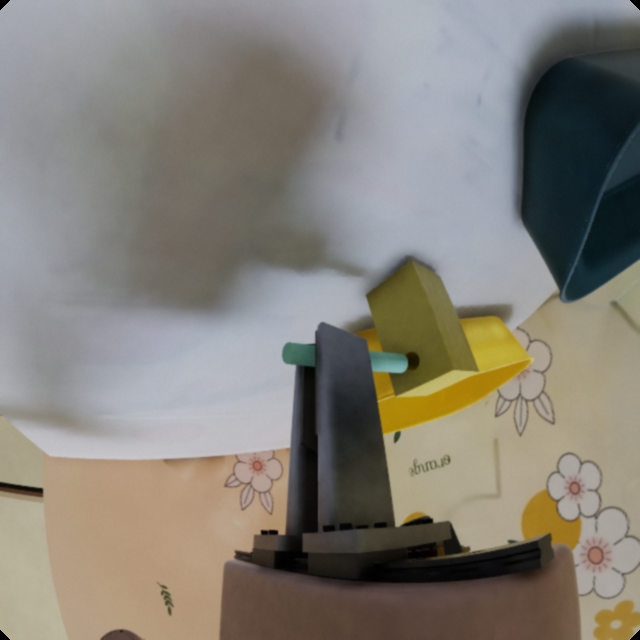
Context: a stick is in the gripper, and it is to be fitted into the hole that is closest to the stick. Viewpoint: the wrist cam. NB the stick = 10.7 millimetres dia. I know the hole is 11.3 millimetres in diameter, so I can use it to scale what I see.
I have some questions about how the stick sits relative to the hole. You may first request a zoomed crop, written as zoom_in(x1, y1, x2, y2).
zoom_in(350, 310, 450, 410)
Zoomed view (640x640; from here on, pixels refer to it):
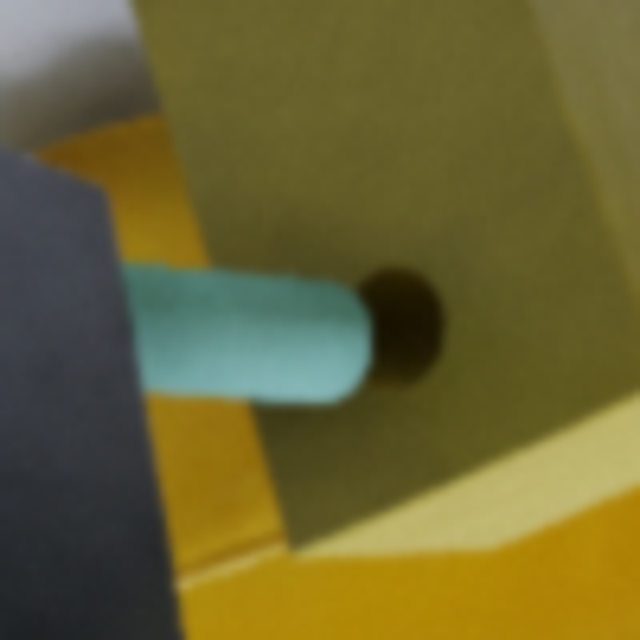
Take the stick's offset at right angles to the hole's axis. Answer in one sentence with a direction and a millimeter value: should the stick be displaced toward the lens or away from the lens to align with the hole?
It should be displaced 2.0 mm toward the lens.
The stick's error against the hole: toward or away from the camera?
Away
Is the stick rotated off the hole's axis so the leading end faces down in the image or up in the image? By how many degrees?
Up, 1°
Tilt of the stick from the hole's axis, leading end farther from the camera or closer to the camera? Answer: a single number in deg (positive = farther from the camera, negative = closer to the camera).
-4
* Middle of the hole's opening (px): (392, 328)
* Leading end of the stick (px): (327, 342)
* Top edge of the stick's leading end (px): (333, 281)
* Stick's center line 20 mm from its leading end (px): (170, 330)
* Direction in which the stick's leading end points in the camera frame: [0.82, 0.15, 0.56]
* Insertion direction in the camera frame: [0.77, 0.16, 0.61]
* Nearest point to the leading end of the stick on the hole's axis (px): (347, 323)
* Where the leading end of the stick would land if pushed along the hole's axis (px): (372, 347)
